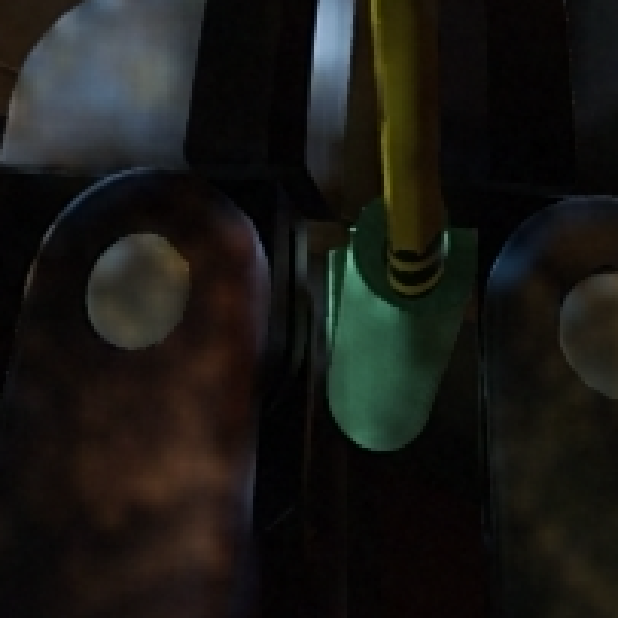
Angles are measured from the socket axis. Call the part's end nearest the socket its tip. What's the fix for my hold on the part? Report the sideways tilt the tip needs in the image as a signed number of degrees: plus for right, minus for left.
-8°
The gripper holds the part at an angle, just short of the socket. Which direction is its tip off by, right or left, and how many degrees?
Right, 8 degrees
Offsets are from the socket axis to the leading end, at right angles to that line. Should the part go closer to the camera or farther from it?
Farther
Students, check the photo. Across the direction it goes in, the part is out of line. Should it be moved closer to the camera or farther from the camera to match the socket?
Farther
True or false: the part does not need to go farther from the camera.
False
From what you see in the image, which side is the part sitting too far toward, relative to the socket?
The right
